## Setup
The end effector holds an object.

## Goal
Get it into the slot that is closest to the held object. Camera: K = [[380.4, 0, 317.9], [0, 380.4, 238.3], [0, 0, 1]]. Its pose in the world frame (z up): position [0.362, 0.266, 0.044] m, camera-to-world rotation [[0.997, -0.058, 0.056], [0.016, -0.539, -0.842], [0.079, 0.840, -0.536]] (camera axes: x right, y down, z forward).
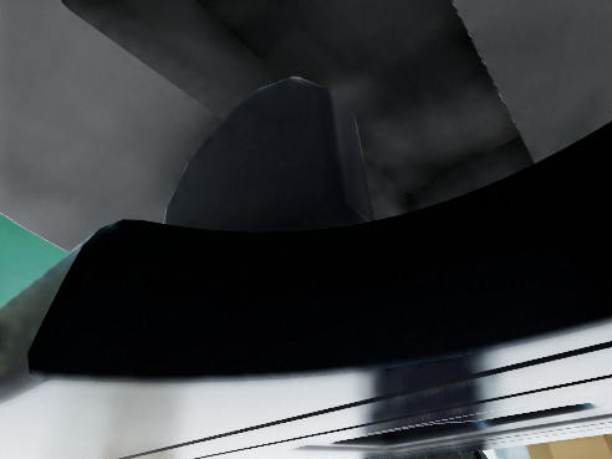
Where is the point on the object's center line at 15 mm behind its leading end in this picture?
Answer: (413, 319)
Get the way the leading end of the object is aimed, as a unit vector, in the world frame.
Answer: [0.00, -0.02, -1.00]
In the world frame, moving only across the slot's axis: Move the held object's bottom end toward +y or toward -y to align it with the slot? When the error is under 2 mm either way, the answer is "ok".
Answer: +y
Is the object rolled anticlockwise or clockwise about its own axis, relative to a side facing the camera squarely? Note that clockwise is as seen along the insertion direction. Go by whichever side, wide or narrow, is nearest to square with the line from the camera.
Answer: anticlockwise
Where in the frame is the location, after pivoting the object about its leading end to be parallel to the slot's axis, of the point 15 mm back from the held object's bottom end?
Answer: (412, 320)
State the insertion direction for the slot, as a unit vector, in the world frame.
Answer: [0.00, 0.00, -1.00]
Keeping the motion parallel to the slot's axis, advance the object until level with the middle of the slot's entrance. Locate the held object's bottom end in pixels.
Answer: (389, 215)
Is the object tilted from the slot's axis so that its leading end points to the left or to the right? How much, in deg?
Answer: 1° left
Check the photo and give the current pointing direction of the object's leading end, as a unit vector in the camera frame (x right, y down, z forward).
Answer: [-0.08, -0.83, 0.55]
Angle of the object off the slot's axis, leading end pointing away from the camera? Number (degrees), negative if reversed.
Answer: 1
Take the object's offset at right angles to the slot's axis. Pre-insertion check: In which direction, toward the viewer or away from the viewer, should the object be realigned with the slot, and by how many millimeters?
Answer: Toward the viewer, 16.0 mm
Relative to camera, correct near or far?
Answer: Near
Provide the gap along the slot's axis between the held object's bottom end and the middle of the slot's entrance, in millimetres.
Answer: 2.5
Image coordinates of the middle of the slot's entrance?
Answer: (393, 140)
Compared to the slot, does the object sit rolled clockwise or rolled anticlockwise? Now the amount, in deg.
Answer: 1° clockwise
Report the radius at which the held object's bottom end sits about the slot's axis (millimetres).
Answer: 16.3
